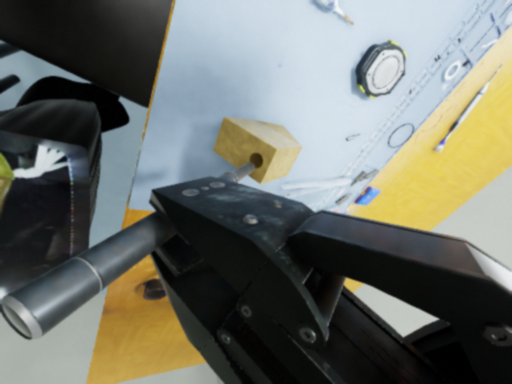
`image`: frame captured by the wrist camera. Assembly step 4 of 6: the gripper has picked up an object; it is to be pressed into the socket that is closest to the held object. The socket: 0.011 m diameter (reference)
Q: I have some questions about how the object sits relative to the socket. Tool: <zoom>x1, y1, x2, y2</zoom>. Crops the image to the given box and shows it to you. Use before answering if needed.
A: <zoom>190, 110, 290, 210</zoom>
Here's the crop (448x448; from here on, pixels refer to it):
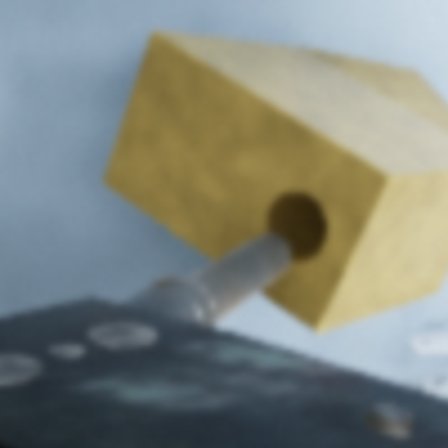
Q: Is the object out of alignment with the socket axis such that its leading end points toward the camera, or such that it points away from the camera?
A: Away
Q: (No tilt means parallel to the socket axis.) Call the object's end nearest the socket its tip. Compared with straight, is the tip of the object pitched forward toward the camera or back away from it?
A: The tip is pitched back away from the camera.
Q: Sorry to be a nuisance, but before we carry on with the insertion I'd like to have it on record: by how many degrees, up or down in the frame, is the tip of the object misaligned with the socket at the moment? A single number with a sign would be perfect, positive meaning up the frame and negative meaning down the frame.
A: +9°
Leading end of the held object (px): [272, 253]
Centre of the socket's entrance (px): [296, 226]
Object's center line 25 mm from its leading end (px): [200, 301]
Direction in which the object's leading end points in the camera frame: [0.34, -0.34, 0.88]
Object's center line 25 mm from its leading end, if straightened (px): [163, 275]
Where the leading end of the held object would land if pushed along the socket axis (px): [301, 247]
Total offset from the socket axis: 3.3 mm
